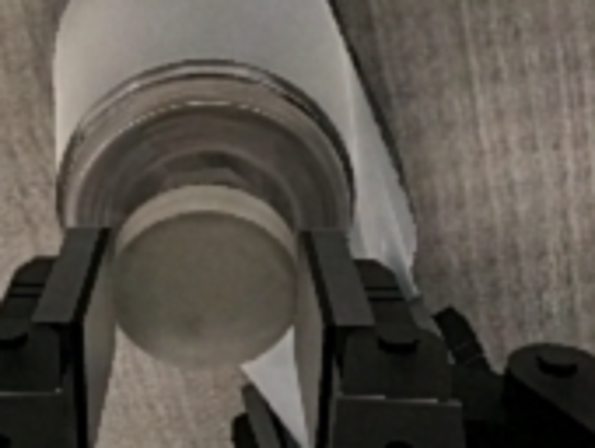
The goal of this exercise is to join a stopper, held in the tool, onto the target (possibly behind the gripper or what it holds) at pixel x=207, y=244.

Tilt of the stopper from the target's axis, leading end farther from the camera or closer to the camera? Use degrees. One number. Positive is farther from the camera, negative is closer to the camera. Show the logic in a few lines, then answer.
Leading end at [205, 267]
10 mm back along its center line: [205, 302]
If it were straight, that would be at [206, 299]
The difference has a component of 3.0 px farther from the camera
At about 5.61 px/mm, that's 3.0 / 5.61 = 0.5 mm
Its back end leans asin(0.5 / 10) = 3° that way, so its leading end points closer to the camera
Answer: -3

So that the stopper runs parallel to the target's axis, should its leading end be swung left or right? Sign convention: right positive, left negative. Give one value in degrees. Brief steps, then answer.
Leading end at [205, 267]
10 mm back along its center line: [205, 302]
If it were straight, that would be at [206, 299]
The difference has a component of 1.1 px left
At about 6.53 px/mm, that's 1.1 / 6.53 = 0.2 mm
Its back end leans asin(0.2 / 10) = 1° that way, so its leading end points right
Answer: -1
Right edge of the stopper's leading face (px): [298, 265]
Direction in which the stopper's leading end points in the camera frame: [0.05, -0.45, 0.89]
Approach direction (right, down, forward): [0.04, -0.40, 0.92]
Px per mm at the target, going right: 5.8
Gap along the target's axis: 11.6 mm
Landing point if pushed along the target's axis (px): [204, 235]
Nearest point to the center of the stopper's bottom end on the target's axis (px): [208, 277]
